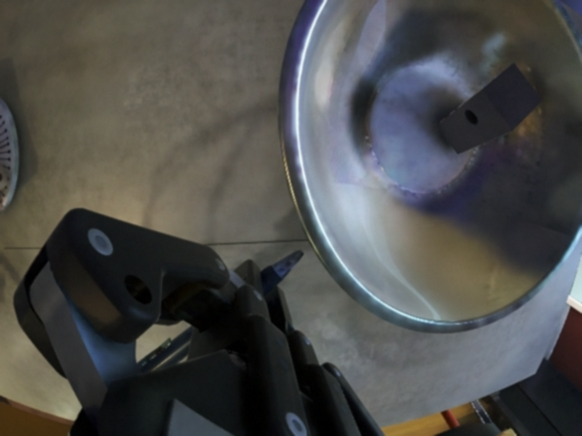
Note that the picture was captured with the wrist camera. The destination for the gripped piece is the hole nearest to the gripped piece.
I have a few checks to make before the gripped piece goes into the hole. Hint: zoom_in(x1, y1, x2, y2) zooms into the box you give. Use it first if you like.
zoom_in(210, 40, 540, 370)
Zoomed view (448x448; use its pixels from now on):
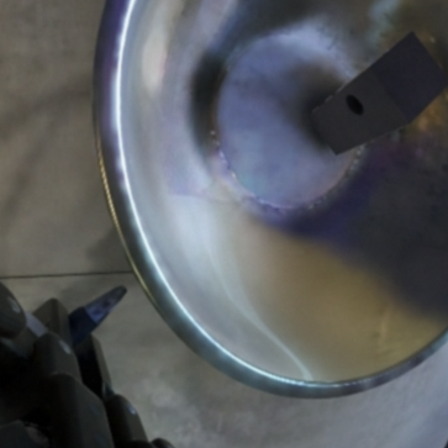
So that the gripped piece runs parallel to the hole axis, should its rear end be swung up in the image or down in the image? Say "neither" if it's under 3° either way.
neither
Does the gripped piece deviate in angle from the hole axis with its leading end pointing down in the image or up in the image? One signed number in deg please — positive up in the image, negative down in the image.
2
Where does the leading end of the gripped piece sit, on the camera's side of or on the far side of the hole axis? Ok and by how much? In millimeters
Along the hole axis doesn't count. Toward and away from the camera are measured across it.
3.9 mm to the camera's side
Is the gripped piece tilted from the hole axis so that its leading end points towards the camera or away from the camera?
away
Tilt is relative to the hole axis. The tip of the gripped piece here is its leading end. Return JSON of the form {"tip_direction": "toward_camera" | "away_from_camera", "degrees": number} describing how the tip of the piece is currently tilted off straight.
{"tip_direction": "away_from_camera", "degrees": 5}
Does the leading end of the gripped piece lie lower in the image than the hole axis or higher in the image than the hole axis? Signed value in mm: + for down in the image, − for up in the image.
-0.6
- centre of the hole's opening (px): (354, 105)
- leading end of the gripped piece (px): (125, 287)
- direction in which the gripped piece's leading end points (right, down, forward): [0.77, -0.64, -0.01]
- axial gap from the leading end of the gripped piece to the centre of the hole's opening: 112.5 mm
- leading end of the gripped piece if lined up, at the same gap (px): (127, 288)
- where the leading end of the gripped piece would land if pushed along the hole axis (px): (357, 100)
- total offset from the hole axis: 4.0 mm
